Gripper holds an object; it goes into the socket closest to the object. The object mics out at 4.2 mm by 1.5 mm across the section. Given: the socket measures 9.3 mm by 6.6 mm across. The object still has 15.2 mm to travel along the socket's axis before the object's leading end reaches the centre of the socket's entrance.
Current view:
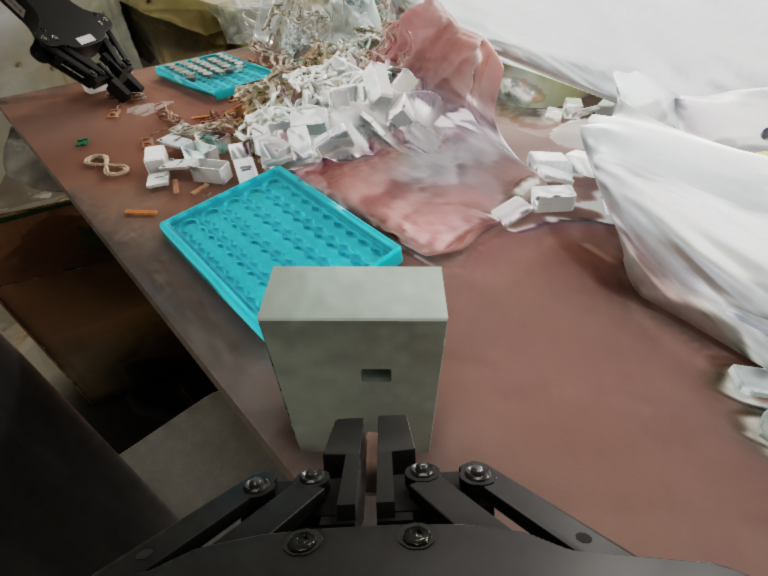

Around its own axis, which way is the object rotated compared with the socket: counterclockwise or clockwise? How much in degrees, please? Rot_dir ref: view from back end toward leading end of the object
Can't tell exactly from this view: somewhere between 21.0° clockwise and 8.0° counterclockwise. I'd look again from closer, or from another side.
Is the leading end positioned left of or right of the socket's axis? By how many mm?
0 mm
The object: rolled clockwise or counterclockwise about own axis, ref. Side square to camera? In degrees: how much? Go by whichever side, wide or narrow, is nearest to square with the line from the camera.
Can't tell exactly from this view: probably between 19.0° clockwise and 10.0° counterclockwise. I'd look again from closer, or from another side.
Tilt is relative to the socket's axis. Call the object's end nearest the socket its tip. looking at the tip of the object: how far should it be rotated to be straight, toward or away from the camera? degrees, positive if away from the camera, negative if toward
-22.4°
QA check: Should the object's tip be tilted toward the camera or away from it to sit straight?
The tip should be tilted 22.4° toward the camera.
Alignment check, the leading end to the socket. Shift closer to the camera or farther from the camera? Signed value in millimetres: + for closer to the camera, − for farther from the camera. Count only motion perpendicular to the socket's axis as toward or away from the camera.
7
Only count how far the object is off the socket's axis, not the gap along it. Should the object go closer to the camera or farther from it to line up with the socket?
Closer
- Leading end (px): (373, 433)
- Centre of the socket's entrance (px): (376, 375)
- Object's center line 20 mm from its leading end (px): (372, 489)
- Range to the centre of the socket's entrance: 13.0 cm
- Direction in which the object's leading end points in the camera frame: [-0.01, -0.35, 0.93]
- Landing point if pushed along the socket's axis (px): (375, 389)
